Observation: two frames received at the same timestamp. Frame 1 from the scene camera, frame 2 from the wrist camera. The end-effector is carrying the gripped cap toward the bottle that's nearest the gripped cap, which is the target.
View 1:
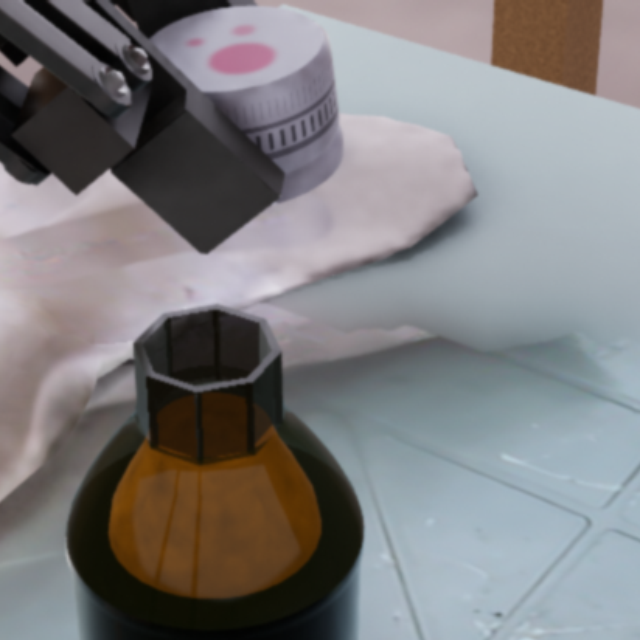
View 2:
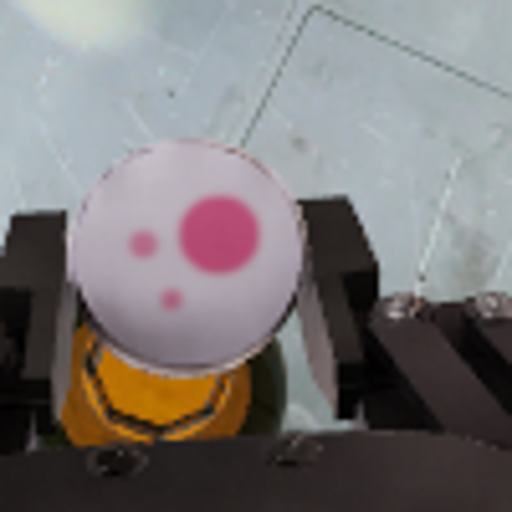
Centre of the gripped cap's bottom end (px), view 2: (183, 270)
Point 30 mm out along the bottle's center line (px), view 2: (168, 333)
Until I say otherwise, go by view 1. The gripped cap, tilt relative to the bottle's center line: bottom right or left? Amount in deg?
Right, 5.3°
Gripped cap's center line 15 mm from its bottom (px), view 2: (187, 256)
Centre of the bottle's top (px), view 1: (205, 347)
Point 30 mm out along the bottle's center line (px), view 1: (199, 186)
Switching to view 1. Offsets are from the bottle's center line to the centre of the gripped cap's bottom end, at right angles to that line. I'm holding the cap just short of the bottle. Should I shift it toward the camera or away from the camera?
I should shift it away from the camera.
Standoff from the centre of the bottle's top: 36.4 mm
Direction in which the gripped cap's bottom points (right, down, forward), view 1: [0.12, 0.81, 0.57]
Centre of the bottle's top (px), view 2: (160, 362)
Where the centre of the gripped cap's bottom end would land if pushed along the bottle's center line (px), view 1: (251, 356)
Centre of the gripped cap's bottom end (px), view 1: (245, 159)
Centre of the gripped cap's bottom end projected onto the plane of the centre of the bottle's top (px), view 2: (171, 316)
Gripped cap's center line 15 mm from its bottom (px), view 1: (233, 69)
